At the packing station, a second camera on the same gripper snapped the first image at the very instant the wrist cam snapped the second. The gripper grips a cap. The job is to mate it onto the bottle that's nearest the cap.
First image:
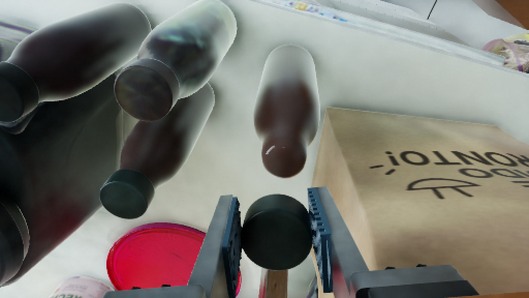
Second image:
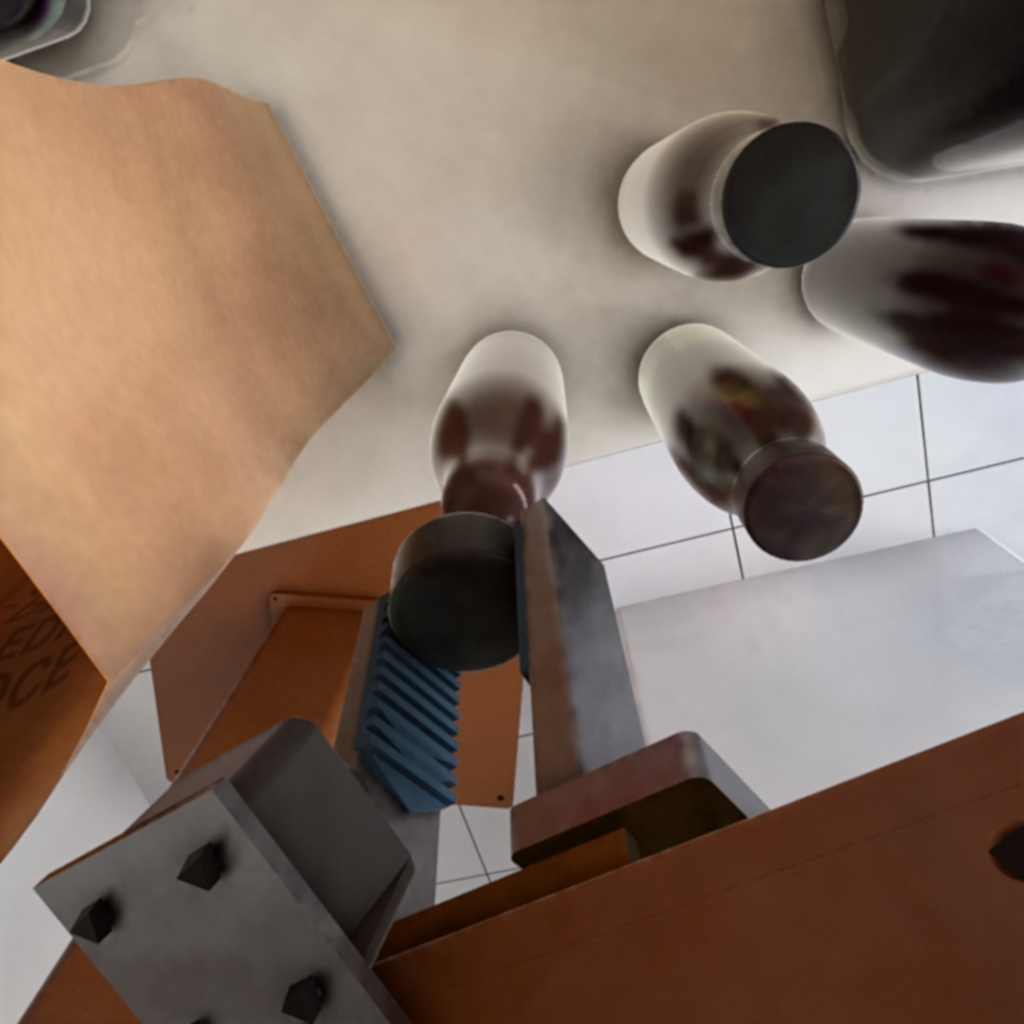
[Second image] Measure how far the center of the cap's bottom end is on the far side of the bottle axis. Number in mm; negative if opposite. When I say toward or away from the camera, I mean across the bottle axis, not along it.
-4
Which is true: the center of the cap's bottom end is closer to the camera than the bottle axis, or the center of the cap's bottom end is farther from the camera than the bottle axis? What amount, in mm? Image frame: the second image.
4 mm closer
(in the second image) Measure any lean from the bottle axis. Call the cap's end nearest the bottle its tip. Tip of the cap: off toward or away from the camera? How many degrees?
Toward, 8°
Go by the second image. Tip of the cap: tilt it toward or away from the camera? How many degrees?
Away, 8°
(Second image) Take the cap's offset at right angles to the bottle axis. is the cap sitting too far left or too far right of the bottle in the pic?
too far left
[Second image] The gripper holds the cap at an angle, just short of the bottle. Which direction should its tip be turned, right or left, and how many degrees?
Right, 8 degrees
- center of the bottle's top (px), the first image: (283, 163)
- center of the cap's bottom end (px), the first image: (277, 223)
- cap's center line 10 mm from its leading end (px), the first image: (276, 235)
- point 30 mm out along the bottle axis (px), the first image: (281, 196)
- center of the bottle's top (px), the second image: (486, 514)
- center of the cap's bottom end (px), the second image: (465, 572)
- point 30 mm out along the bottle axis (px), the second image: (477, 561)
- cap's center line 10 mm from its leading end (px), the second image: (466, 600)
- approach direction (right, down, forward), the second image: [0.04, -0.37, 0.93]
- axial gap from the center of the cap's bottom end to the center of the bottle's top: 45 mm
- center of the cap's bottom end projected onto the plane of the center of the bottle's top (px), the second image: (482, 498)
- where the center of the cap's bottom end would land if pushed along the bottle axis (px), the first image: (281, 169)
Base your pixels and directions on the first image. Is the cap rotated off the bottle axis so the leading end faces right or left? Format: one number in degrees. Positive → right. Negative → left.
1
